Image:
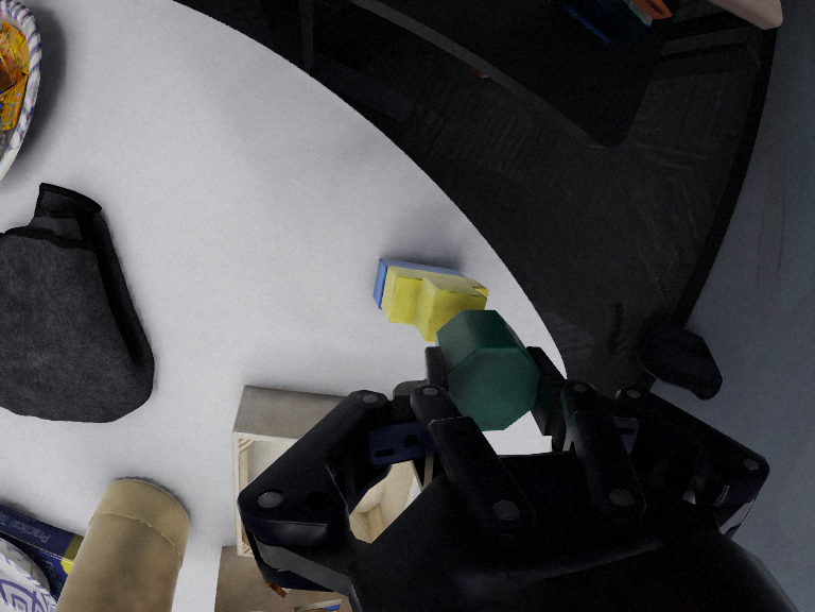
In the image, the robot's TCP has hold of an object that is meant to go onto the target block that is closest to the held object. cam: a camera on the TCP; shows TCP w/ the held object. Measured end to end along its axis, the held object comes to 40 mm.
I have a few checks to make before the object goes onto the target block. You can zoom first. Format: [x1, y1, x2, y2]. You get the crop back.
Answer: [360, 260, 540, 440]
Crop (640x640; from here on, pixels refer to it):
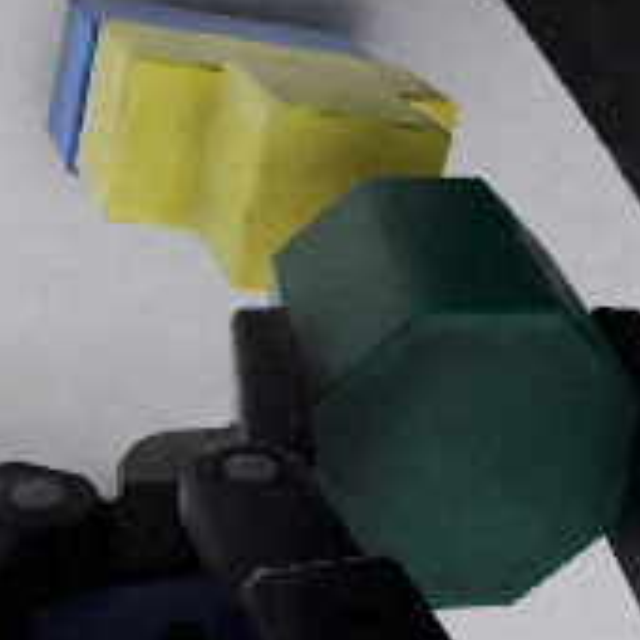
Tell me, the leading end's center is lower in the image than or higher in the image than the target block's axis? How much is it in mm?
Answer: lower, 2 mm
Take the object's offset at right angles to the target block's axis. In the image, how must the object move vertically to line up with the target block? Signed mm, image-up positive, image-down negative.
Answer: +2 mm
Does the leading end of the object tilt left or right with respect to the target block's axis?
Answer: right
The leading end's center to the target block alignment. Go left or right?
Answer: right
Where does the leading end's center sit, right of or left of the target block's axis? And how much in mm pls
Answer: left, 3 mm
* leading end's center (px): [407, 309]
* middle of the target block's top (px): [343, 212]
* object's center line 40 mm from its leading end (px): [468, 469]
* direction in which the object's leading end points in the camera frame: [-0.02, -0.33, 0.94]
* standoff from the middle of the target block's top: 32 mm
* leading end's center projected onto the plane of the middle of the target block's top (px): [327, 222]
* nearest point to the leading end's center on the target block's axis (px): [425, 296]
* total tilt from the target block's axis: 12°
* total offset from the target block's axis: 3 mm
